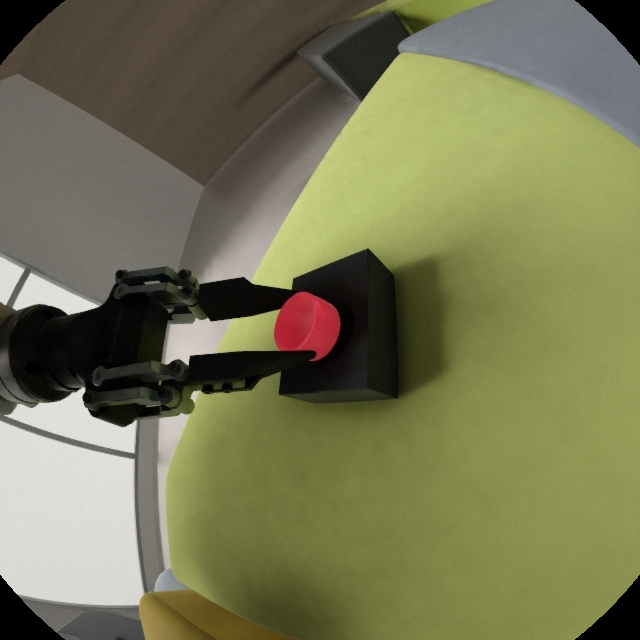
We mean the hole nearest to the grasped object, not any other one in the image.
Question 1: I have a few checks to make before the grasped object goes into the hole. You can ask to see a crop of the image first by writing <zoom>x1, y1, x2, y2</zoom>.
<zoom>270, 270, 390, 390</zoom>
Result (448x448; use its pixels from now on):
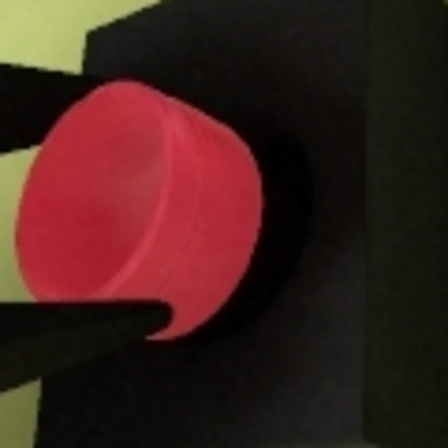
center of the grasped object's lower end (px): (184,233)
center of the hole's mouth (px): (207,224)
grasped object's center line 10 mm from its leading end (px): (132,211)
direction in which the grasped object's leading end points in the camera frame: [0.70, 0.32, 0.64]
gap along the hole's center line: 1.4 mm
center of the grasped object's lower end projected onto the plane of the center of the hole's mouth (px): (190,236)
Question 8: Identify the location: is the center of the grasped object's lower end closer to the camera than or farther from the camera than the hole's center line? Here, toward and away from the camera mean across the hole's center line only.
farther
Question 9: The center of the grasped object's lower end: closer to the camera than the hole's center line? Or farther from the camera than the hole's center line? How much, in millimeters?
1.9 mm farther
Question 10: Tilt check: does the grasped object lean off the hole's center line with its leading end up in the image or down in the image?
up
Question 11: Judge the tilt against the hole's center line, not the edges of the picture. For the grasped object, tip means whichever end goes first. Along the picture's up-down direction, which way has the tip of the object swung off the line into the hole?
Upward
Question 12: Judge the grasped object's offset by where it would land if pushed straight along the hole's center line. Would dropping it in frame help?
No
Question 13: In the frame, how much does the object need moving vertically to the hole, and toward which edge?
2.6 mm, toward the top edge
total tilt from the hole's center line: 5.2°
